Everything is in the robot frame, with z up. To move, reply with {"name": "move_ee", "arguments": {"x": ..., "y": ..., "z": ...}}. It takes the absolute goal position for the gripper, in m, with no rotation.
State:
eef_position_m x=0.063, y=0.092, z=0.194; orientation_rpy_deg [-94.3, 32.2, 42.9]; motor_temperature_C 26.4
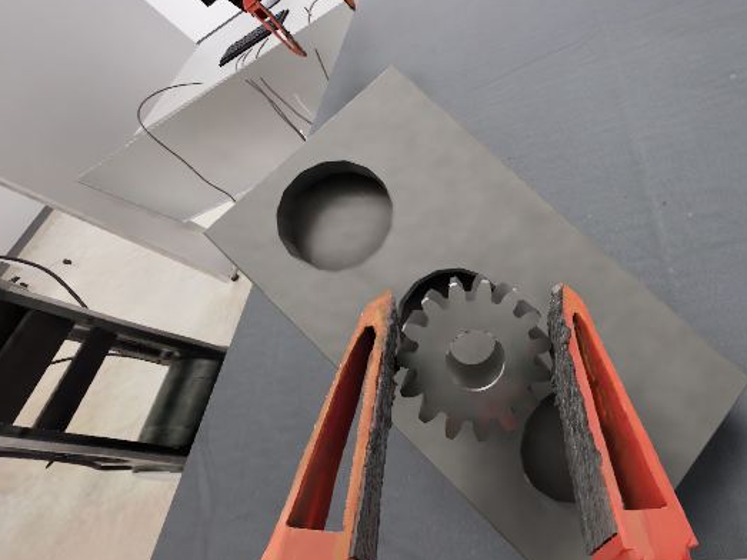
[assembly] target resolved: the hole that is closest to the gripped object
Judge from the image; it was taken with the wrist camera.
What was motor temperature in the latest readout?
26.4 C
